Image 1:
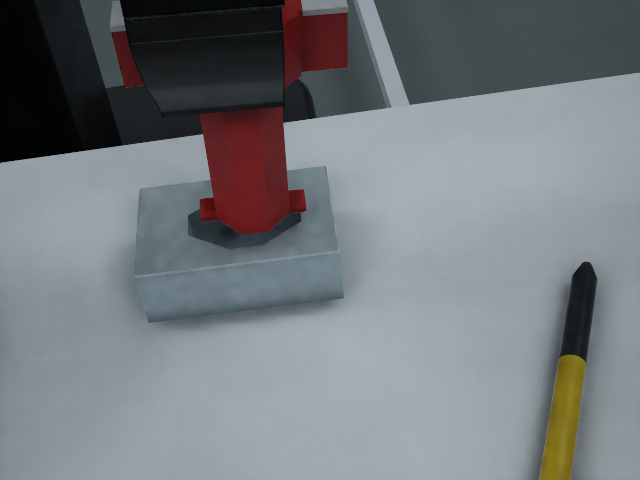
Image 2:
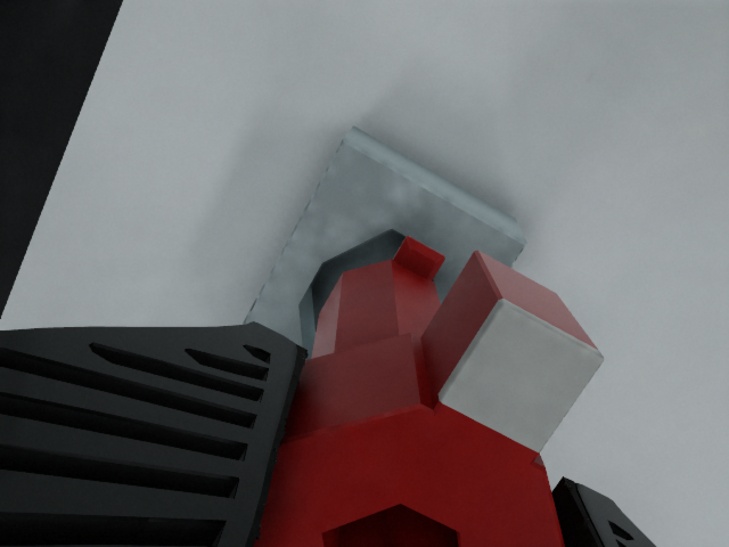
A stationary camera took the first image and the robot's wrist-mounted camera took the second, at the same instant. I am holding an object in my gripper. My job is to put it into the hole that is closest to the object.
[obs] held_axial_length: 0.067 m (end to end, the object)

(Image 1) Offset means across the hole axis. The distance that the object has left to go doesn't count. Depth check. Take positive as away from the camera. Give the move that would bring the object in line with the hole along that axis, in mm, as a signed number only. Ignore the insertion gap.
+2.1
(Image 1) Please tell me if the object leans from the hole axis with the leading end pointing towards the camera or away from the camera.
away
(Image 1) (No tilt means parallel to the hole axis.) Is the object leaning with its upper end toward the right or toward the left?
Its upper end is leaning toward the right.
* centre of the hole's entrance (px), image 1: [244, 218]
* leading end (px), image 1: [253, 210]
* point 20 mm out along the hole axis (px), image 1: [234, 164]
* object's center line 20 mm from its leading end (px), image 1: [247, 158]
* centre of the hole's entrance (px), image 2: [366, 315]
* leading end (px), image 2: [382, 314]
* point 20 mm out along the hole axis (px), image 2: [357, 360]
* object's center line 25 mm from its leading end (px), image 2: [386, 374]
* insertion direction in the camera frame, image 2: [0.08, -0.29, 0.95]
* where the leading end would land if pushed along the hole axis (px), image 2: [384, 305]
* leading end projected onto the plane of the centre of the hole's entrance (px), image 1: [255, 221]
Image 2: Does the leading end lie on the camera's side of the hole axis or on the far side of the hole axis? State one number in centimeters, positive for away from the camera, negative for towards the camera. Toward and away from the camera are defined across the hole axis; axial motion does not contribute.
-0.24
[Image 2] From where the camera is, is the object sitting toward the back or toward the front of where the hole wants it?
front
